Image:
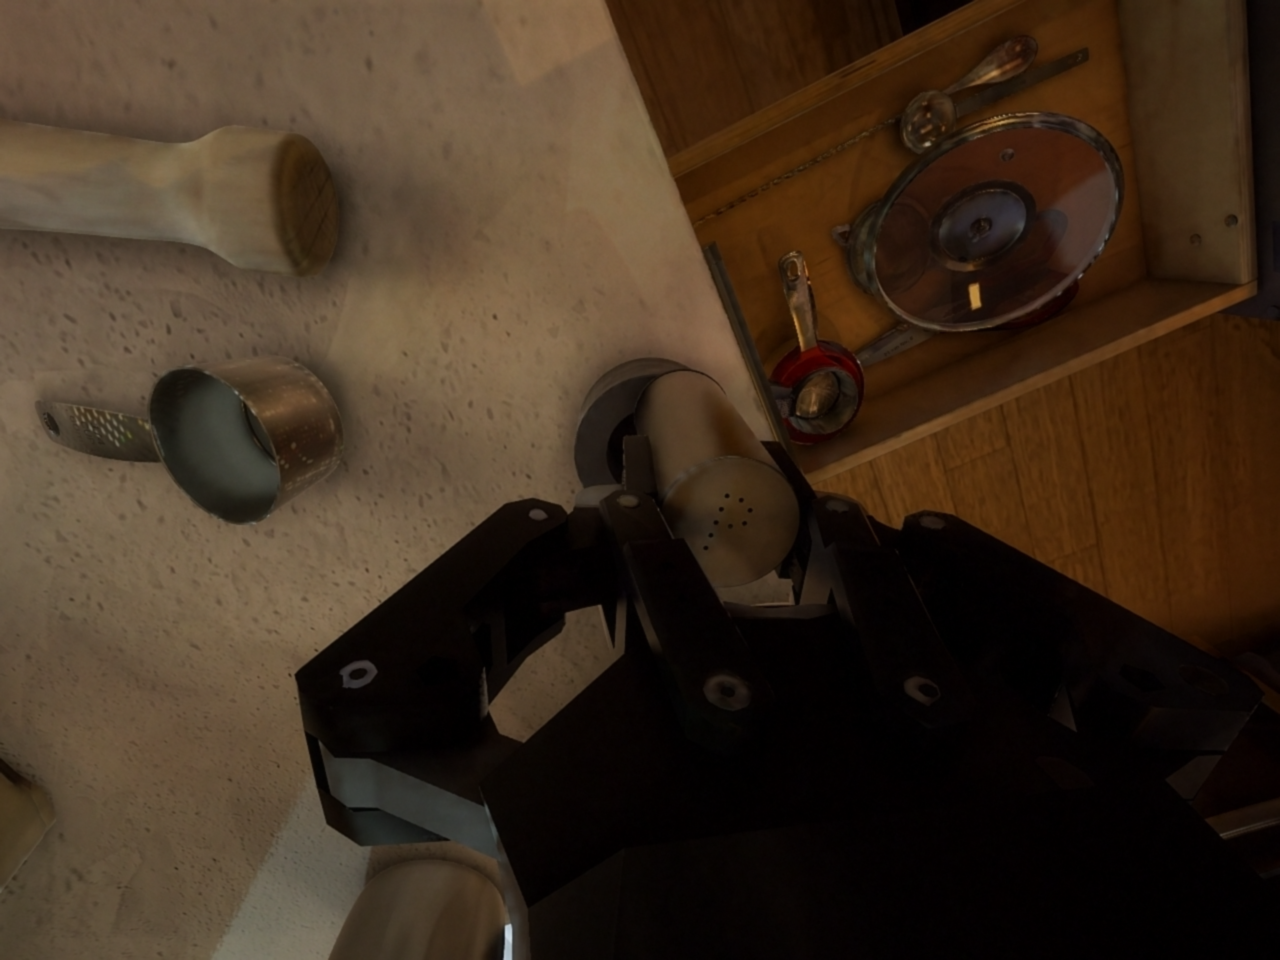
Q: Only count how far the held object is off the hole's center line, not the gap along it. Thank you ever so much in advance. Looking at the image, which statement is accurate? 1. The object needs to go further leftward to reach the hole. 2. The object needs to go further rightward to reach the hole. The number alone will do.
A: 1

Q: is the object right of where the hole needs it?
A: yes

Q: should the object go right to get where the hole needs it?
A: no

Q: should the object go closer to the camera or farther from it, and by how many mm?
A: farther from the camera, 11.6 mm

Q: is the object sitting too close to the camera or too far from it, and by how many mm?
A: too close to the camera, 11.6 mm
